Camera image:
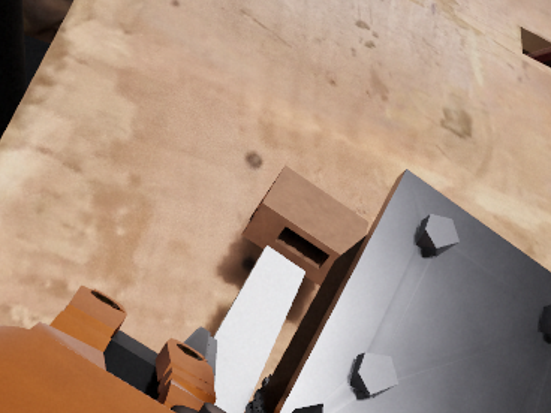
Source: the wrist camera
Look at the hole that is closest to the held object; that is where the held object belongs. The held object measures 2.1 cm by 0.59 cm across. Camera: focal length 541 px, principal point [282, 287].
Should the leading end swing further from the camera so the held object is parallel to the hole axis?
yes
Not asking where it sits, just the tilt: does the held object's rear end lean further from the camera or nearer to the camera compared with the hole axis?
further
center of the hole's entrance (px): [302, 248]
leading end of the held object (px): [283, 262]
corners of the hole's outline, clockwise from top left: [285, 226], [330, 255], [318, 269], [275, 240]
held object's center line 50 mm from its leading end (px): [246, 335]
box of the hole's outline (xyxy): [275, 226, 330, 269]
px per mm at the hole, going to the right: 2.1
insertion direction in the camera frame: [0.23, -0.56, 0.80]
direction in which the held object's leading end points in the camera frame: [0.28, -0.59, 0.76]
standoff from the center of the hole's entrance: 15.5 mm
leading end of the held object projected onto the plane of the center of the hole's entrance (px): [290, 245]
